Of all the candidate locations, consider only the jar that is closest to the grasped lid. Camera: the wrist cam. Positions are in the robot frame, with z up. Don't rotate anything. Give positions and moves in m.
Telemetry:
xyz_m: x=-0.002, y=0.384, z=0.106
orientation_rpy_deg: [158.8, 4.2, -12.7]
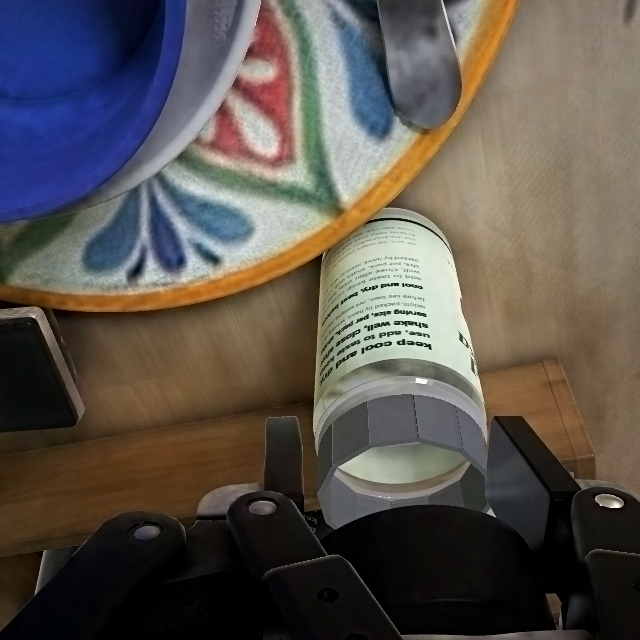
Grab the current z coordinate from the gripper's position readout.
0.106 m
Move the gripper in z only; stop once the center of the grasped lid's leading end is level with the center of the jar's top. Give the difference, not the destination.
x=0.000, y=0.000, z=-0.032
